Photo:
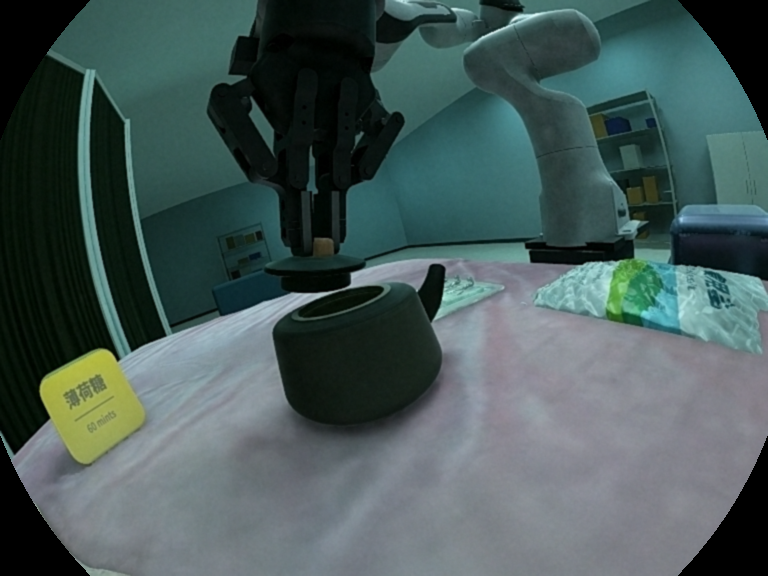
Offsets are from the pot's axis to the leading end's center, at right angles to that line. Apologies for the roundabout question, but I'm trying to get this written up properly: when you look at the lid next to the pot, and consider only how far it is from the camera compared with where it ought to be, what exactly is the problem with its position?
It's too far from the camera
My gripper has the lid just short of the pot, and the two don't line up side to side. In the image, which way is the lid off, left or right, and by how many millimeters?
Left, 10.9 mm
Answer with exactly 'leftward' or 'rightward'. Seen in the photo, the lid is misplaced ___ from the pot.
leftward
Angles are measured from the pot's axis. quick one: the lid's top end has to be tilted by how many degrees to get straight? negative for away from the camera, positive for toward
-5°
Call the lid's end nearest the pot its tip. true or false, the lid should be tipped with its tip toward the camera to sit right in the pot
true
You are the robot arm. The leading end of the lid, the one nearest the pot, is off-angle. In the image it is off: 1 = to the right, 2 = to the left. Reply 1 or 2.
2
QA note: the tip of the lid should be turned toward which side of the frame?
Right
